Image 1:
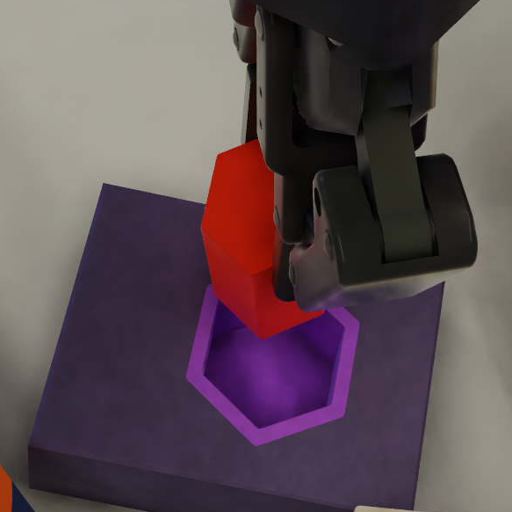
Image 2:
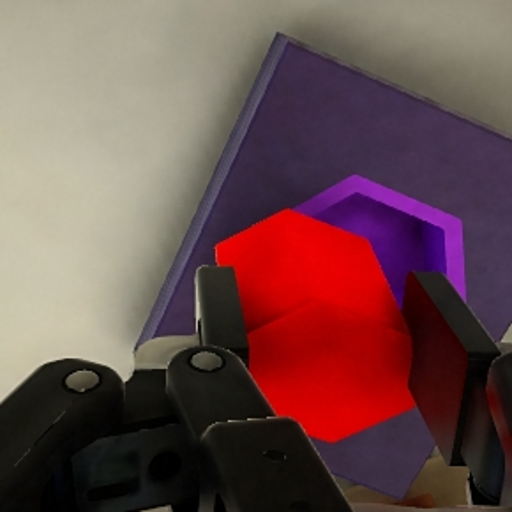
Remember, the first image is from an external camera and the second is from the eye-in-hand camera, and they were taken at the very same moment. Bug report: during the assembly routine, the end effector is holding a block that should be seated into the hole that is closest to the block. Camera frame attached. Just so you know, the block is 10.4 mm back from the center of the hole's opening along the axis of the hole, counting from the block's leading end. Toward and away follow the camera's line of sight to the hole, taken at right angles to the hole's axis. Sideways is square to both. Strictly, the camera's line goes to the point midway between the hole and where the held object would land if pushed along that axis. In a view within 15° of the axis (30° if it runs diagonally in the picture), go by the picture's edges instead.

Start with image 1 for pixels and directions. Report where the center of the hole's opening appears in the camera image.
(274, 349)

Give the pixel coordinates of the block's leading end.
(275, 270)

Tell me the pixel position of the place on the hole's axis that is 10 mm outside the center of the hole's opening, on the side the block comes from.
(278, 332)

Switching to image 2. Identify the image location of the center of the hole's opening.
(363, 272)

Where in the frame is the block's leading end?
(295, 273)

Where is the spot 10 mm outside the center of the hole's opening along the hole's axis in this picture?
(371, 286)

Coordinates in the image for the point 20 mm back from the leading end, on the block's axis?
(308, 320)

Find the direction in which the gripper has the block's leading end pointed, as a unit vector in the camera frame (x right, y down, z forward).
[-0.01, -0.50, 0.87]

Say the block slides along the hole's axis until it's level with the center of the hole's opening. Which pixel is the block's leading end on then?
(290, 258)

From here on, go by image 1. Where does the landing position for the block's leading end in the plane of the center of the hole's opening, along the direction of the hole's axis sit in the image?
(271, 289)

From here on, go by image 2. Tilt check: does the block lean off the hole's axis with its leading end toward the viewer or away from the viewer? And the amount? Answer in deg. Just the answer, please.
Toward, 10°

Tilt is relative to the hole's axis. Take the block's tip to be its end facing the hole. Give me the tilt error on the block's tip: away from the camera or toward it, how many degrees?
Toward the camera, 10°

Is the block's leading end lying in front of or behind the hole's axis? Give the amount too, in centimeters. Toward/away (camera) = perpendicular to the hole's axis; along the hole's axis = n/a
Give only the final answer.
In front, 1.07 cm

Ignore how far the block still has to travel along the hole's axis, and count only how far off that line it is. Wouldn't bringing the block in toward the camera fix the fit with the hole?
No

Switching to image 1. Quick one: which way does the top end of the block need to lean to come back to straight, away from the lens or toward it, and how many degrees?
Away from the lens, 6°

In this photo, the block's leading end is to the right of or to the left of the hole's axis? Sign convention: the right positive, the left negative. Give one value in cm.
-0.43

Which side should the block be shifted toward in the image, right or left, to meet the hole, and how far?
Right, 4.3 mm
